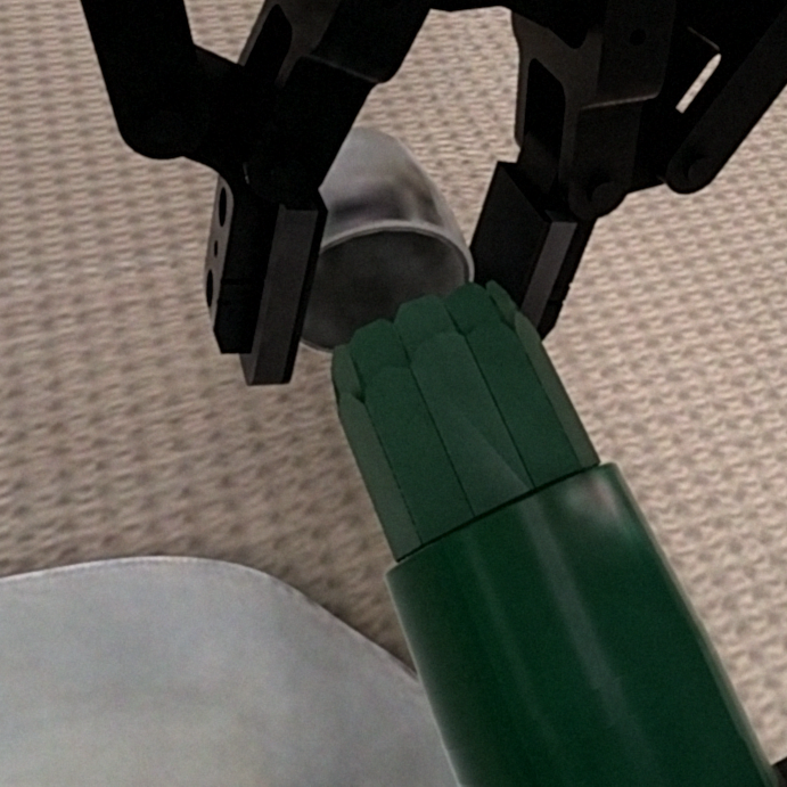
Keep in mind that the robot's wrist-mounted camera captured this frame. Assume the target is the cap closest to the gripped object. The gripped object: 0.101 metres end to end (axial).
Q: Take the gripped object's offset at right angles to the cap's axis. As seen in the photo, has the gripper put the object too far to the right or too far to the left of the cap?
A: It has put it too far to the right.

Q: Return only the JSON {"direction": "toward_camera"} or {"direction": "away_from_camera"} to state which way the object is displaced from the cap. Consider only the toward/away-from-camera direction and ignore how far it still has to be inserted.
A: {"direction": "toward_camera"}

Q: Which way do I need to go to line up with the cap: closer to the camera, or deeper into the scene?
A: Deeper into the scene.

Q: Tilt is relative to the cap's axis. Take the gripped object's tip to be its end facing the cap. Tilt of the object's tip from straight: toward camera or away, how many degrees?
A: Toward, 21°

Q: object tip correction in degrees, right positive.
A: 7

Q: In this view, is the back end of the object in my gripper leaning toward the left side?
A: No
